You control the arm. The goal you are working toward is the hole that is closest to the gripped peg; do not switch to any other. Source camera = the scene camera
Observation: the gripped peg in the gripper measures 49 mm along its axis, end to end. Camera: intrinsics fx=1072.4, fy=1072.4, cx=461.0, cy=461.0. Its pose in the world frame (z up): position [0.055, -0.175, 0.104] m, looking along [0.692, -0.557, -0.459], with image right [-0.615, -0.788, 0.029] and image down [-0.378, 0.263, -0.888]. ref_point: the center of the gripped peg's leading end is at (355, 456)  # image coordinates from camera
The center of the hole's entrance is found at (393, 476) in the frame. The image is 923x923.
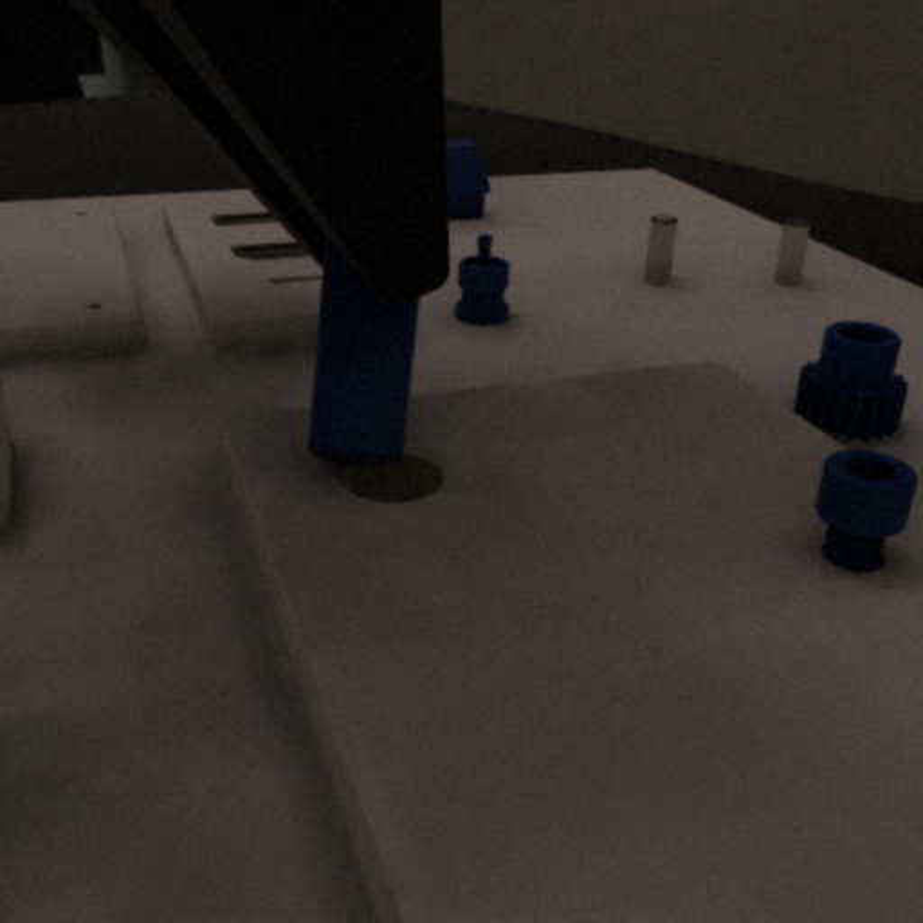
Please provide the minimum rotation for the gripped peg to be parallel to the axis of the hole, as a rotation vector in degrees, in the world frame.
[-13, -9, 0]
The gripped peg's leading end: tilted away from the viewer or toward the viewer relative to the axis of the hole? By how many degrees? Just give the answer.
Toward, 15.2 deg
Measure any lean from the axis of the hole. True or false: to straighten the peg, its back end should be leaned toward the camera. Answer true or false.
true
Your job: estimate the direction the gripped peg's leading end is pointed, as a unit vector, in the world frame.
[-0.16, 0.23, -0.96]
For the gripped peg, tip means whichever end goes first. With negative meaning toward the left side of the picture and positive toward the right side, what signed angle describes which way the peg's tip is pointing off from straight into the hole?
-6.1°
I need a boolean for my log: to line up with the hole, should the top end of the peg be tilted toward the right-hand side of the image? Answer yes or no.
no
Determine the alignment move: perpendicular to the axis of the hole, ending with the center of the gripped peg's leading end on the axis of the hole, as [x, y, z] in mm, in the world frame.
[-5.9, -3.6, 0.0]
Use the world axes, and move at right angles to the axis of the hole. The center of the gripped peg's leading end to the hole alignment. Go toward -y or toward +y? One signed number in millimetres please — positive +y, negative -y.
-4
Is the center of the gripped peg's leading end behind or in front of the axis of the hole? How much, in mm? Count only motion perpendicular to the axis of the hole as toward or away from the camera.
Behind, 3 mm
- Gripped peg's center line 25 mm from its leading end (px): (369, 306)
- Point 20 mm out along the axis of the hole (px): (393, 365)
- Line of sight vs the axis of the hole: 61.8 deg
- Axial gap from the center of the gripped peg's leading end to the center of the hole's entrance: 2 mm
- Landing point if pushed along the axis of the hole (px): (355, 468)
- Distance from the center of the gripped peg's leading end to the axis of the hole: 7 mm
